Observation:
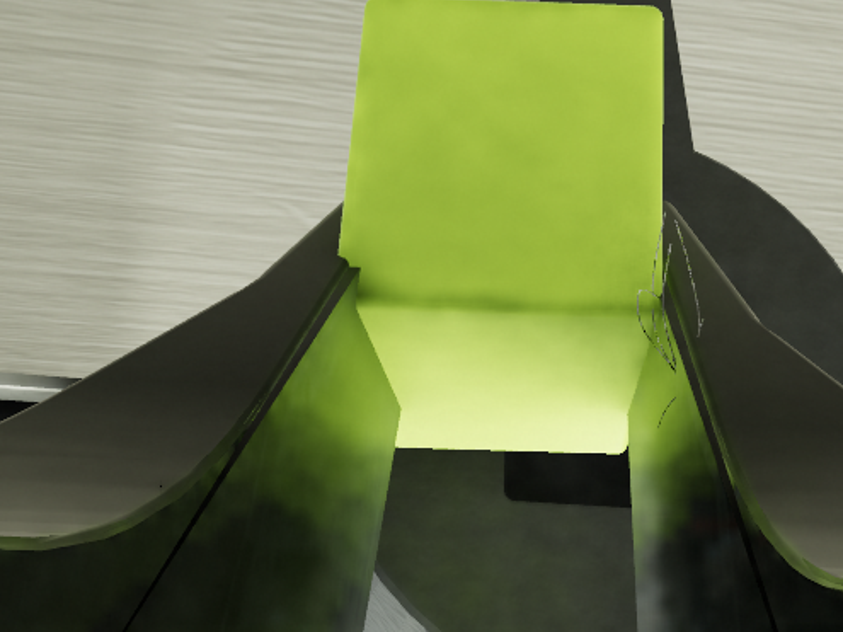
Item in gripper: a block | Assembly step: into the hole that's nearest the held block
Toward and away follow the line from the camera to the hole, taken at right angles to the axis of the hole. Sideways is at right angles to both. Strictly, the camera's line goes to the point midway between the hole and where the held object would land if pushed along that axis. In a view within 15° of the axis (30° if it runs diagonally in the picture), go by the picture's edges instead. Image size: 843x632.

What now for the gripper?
Tilt the block's rear end 7 deg right and 14 deg farther from the camera, pivoting on its leading end. Move the block 13.7 mm right and 15.6 mm farther from the camera. Then slide it straight in.

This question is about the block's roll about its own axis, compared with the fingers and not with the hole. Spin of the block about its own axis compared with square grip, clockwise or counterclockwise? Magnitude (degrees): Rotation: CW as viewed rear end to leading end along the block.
0 deg
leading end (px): x=514, y=327
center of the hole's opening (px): x=619, y=384
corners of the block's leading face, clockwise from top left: x=409, y=207, x=630, y=214, x=626, y=455, x=388, y=448
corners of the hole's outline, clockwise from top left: x=507, y=262, x=721, y=282, x=738, y=514, x=503, y=500
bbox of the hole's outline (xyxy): [503, 262, 738, 514]
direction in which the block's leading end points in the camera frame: [-0.04, 0.48, 0.88]
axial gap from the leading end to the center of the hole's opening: 28.9 mm
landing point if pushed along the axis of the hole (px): x=463, y=426
